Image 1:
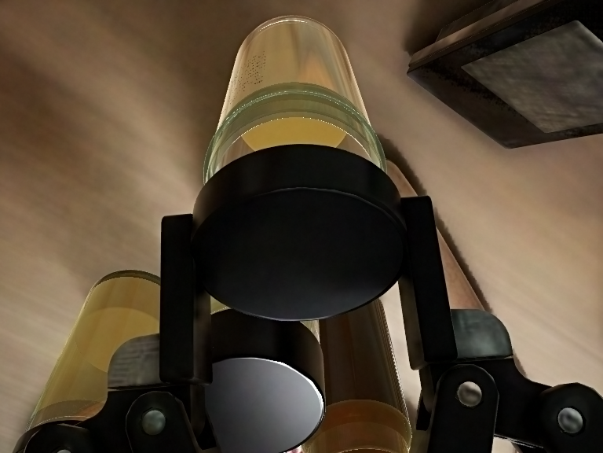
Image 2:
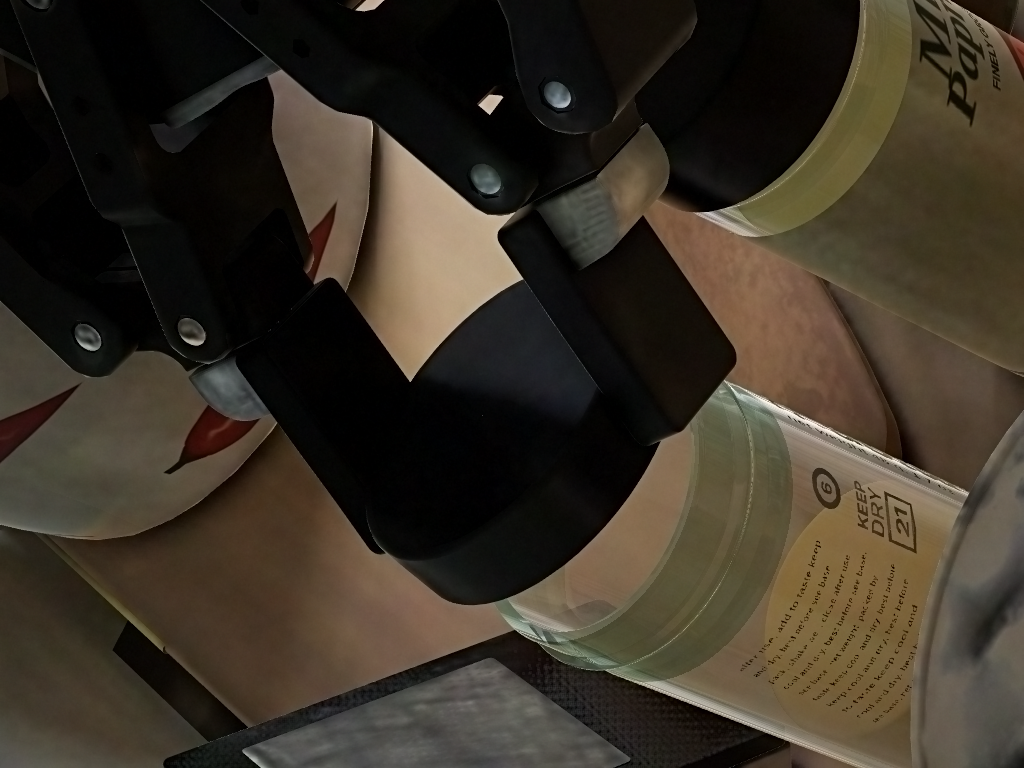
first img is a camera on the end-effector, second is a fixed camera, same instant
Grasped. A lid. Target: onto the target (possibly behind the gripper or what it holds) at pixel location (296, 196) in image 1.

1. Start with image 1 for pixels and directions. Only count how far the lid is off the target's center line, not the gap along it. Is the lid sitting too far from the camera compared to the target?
Yes
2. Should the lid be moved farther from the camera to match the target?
No
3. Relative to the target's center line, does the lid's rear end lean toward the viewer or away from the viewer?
away
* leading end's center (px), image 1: (298, 223)
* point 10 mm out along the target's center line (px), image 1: (296, 217)
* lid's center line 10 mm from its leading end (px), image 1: (300, 256)
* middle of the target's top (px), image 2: (586, 492)
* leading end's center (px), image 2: (546, 455)
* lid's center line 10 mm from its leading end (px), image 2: (499, 417)
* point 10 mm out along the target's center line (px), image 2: (537, 471)
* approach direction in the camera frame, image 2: [0.72, 0.31, 0.62]
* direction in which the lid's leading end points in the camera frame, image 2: [0.68, 0.55, 0.48]
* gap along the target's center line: 7.8 mm
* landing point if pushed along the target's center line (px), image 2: (584, 471)
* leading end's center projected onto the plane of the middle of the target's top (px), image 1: (297, 207)
